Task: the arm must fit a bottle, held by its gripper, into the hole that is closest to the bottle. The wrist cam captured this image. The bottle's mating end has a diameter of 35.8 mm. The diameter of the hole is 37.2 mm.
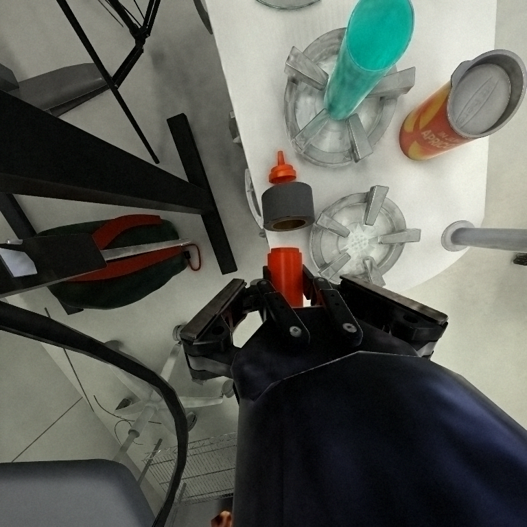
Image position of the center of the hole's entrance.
[288, 225]

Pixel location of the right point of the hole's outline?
[305, 222]

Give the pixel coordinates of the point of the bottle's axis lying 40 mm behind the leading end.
[284, 287]

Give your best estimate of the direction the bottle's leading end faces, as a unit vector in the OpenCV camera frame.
[0.00, -1.00, 0.02]

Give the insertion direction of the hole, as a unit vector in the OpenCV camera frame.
[-0.09, -0.99, 0.05]

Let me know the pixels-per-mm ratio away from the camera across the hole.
0.2

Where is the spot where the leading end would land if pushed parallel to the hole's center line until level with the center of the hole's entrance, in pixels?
[281, 221]

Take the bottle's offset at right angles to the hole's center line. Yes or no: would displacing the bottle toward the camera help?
No

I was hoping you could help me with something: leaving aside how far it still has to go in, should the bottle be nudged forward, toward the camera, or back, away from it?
back

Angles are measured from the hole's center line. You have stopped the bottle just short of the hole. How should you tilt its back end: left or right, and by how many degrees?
Right, 5°

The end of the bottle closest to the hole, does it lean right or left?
It leans right.
